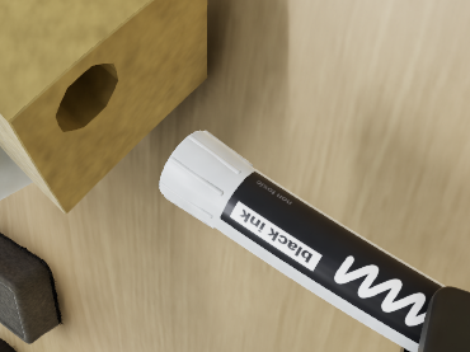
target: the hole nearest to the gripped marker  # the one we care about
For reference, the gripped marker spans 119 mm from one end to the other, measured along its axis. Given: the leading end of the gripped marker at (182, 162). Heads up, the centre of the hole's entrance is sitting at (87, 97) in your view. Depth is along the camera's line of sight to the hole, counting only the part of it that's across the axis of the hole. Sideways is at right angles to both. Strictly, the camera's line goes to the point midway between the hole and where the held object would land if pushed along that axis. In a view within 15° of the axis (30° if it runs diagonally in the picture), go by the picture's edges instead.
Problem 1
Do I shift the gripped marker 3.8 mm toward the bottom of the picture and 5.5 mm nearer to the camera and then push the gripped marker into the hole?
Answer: Not yet. That move goes the wrong way. Swing the gripped marker's rear end 5° toward the bottom of the picture and 3° further from the camera, pivoting on its leading end. Shift the gripped marker 3.8 mm toward the bottom of the picture and 5.5 mm further from the camera. Then slide it straight in.
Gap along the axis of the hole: 35.7 mm
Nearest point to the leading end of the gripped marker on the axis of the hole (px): (178, 178)
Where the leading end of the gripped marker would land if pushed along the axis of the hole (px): (89, 80)
